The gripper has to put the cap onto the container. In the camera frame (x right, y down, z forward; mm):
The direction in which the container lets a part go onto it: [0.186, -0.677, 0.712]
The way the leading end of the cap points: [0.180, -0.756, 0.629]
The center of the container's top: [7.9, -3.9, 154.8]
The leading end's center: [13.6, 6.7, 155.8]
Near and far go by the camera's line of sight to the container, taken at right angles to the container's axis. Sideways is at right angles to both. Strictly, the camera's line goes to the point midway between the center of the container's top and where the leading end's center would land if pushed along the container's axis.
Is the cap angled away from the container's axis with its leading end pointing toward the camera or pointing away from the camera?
toward
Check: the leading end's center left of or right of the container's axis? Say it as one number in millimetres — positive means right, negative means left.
8
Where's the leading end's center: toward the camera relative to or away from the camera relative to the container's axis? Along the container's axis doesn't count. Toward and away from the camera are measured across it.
away
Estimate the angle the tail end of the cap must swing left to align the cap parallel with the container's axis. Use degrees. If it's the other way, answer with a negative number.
1
